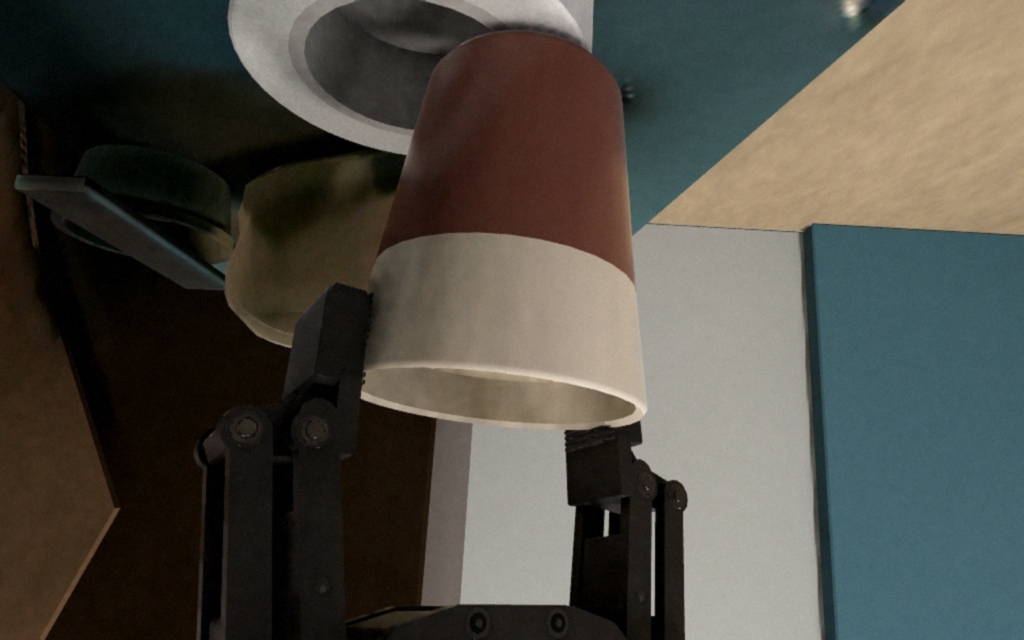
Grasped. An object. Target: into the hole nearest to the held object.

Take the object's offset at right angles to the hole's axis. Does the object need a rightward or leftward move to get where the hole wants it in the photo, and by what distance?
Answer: Leftward, 26.6 mm
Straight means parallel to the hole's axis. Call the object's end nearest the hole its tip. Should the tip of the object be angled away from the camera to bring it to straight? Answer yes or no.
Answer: no
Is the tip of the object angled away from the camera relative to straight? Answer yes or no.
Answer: yes
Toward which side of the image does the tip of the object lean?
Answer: Right
